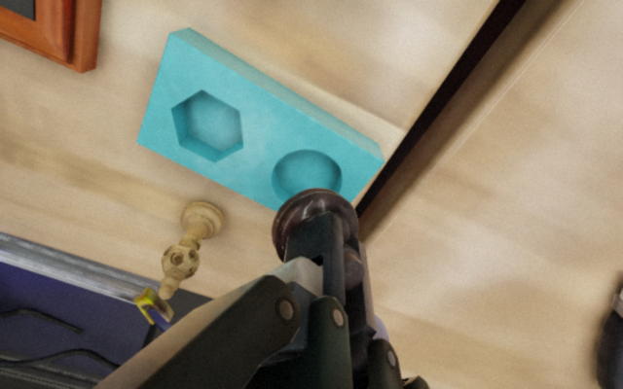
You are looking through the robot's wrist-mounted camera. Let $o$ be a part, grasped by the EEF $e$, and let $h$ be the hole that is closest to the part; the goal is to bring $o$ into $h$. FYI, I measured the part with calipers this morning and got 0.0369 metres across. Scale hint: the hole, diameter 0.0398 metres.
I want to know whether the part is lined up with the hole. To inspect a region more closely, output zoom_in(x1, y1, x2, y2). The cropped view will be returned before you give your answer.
zoom_in(220, 70, 450, 300)
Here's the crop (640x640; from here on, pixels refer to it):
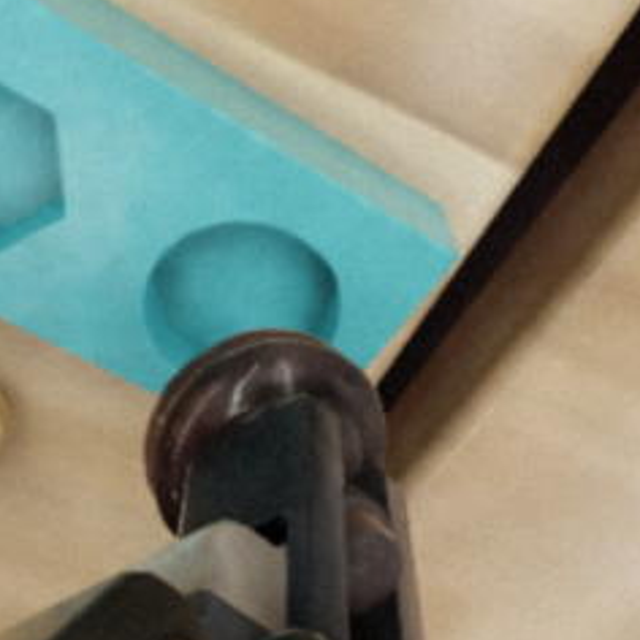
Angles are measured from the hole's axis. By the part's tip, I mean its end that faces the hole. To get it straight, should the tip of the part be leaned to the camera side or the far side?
Lean it 13.9° to the camera side.
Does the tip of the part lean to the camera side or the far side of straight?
It leans to the far side, by 13.9°.
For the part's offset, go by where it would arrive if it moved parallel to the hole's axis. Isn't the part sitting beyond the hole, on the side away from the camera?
No
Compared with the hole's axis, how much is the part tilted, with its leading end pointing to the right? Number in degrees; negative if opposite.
-20.3
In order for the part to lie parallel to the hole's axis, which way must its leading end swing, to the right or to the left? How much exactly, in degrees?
20.3° right
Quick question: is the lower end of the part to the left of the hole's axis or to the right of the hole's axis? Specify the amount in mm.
4.0 mm right
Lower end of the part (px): (255, 434)
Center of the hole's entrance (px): (242, 311)
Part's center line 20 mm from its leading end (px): (303, 497)
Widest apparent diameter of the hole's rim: 197 px
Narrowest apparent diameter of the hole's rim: 168 px
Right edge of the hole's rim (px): (341, 318)
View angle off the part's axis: 32.8°
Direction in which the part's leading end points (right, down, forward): [-0.33, -0.34, 0.88]
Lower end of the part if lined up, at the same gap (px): (228, 450)
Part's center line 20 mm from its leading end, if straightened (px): (249, 526)
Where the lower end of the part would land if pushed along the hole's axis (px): (263, 296)
